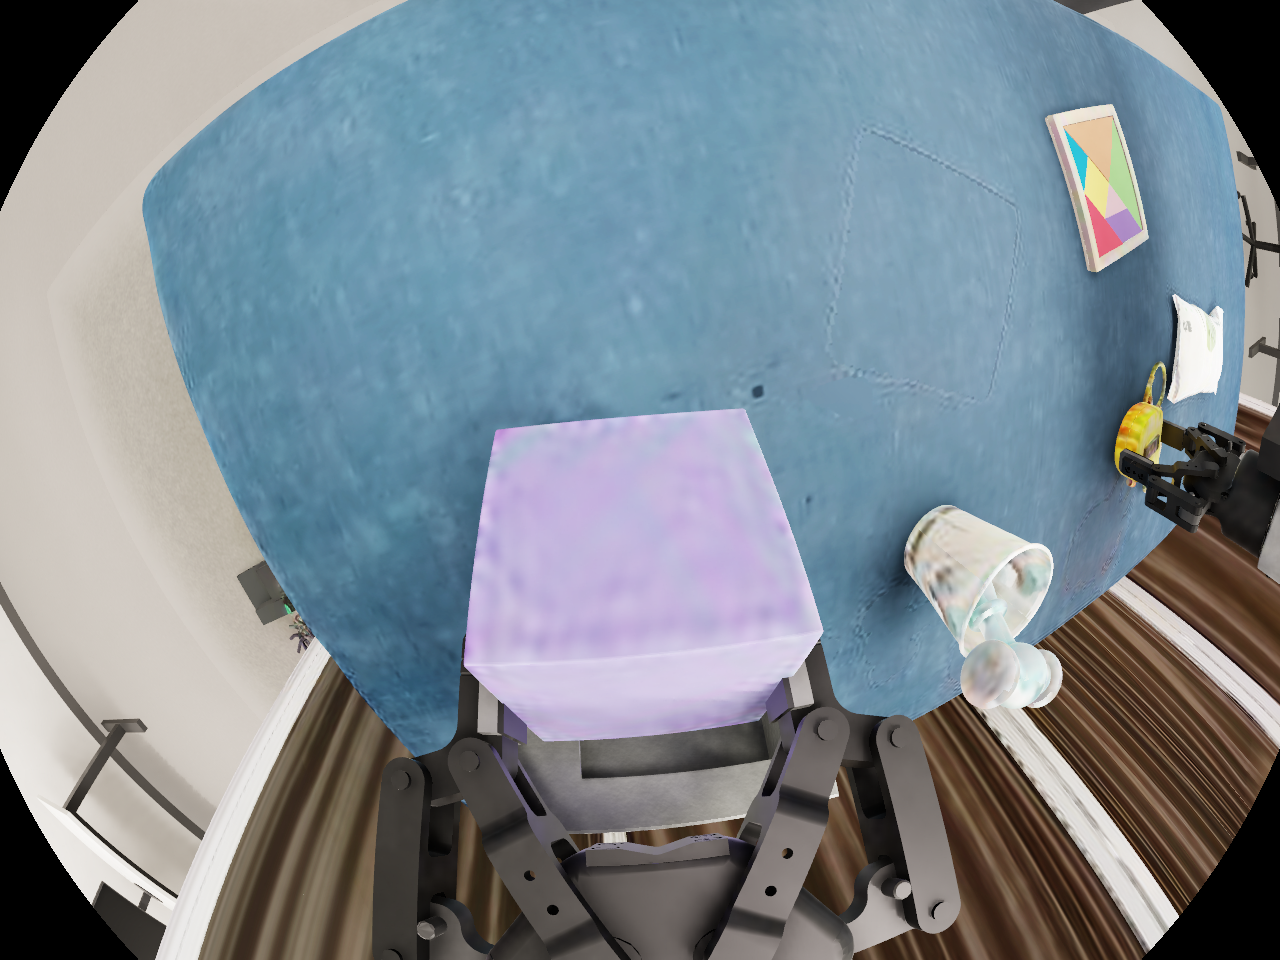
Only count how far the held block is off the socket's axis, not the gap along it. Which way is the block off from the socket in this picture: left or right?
left
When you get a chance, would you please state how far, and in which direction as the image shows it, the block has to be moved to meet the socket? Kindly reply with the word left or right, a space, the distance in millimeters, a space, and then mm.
right 16 mm
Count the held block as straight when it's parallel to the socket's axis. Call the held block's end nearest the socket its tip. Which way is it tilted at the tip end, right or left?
right
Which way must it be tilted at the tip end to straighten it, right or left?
left
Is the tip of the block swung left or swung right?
It's swung right.
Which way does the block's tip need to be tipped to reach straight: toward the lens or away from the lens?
Toward the lens, by 3°.
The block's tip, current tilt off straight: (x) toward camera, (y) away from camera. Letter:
y
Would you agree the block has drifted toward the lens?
No
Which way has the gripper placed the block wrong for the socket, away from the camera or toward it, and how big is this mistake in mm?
Away from the camera, 5 mm.
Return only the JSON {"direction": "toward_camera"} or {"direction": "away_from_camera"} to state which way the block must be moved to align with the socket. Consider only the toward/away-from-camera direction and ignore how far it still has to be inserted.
{"direction": "toward_camera"}
